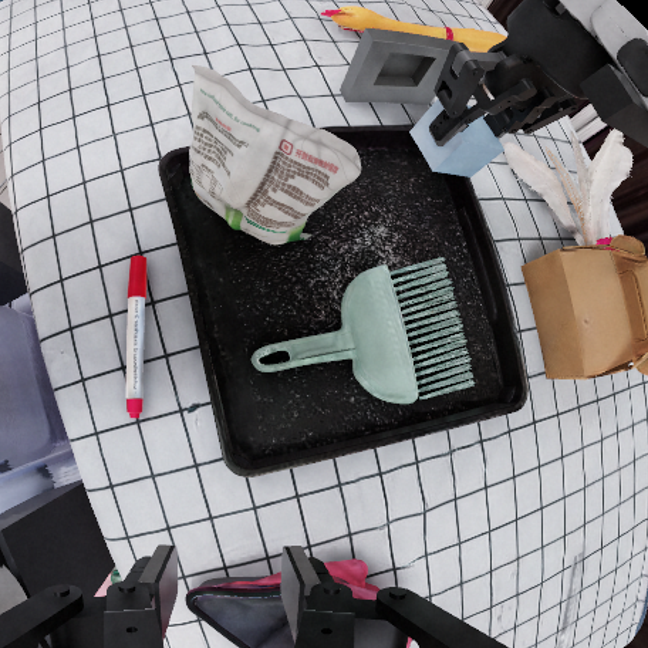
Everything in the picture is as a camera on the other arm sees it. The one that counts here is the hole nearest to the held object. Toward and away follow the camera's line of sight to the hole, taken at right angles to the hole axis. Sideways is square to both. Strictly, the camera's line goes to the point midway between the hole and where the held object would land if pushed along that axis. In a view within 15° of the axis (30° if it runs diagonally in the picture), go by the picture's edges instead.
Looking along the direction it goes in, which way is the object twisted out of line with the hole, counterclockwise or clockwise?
It's twisted 8.1° clockwise out of line.

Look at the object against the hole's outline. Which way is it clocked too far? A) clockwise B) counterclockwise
A

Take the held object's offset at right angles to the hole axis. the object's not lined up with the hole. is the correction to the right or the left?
to the left

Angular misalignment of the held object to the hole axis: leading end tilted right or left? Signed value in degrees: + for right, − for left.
-3.2

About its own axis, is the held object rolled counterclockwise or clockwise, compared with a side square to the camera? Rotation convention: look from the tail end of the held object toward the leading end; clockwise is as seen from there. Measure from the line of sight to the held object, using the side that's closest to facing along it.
counterclockwise

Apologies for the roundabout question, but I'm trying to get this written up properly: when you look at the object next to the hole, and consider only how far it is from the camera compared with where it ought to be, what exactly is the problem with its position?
It's too close to the camera

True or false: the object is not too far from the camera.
True
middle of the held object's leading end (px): [444, 119]
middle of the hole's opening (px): [404, 71]
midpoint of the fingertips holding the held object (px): [458, 137]
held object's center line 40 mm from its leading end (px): [464, 154]
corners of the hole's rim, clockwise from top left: [390, 51], [436, 57], [415, 88], [372, 85]
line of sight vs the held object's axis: 58.6°
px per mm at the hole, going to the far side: 0.6
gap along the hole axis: 74 mm
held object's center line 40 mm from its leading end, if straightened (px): [462, 155]
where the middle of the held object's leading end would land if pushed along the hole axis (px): [411, 62]
